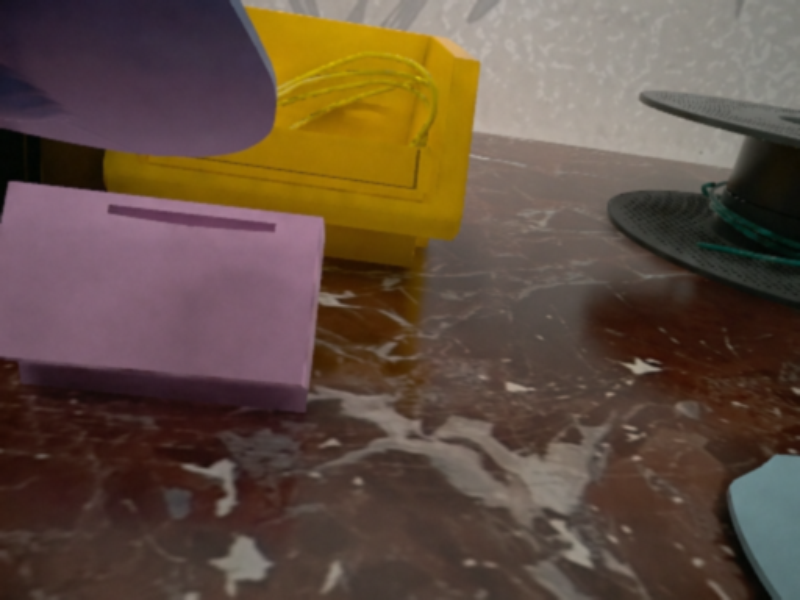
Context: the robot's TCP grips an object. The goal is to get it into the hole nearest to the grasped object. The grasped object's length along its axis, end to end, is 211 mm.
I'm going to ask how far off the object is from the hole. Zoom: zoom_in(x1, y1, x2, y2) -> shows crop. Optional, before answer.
zoom_in(0, 0, 400, 400)
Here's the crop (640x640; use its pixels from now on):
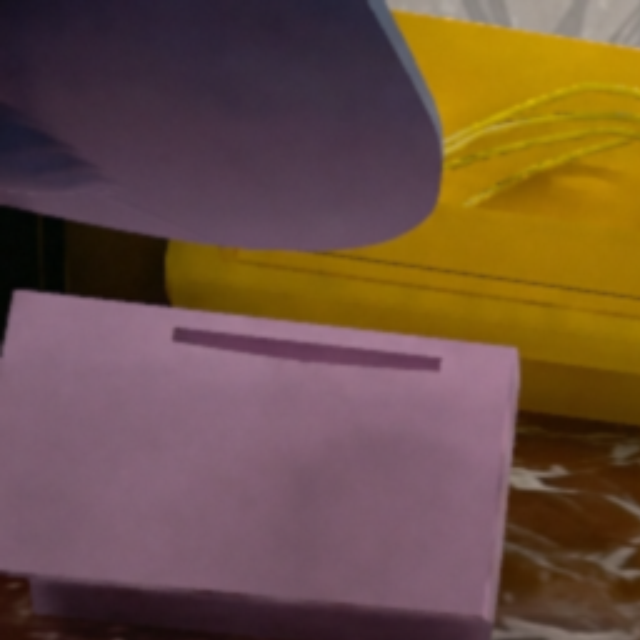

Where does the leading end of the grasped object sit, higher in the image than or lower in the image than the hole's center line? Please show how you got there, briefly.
Leading end at [224, 242], hole at [307, 352]
Gap along the axis ≈ 29.8 mm
Pushed straight in, it lands at [289, 321]
Its miss has a component of 30.5 px up in the image
Scale that way ≈ 7.12 px/mm
Offset = 30.5 / 7.12 = 4.3 mm
Final answer: higher

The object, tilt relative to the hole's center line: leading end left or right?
right

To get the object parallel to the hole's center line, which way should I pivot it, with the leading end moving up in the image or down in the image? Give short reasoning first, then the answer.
Leading end at [224, 242]
30 mm back along its center line: [94, 181]
If it were straight, that would be at [110, 105]
The difference has a component of 73.1 px down in the image
At about 11.96 px/mm, that's 73.1 / 11.96 = 6.1 mm
Its back end leans asin(6.1 / 30) = 12° that way, so its leading end points up in the image
Final answer: down
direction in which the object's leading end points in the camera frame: [-0.06, -0.07, 1.00]
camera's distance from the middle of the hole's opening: 14.9 cm
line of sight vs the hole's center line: 19 degrees
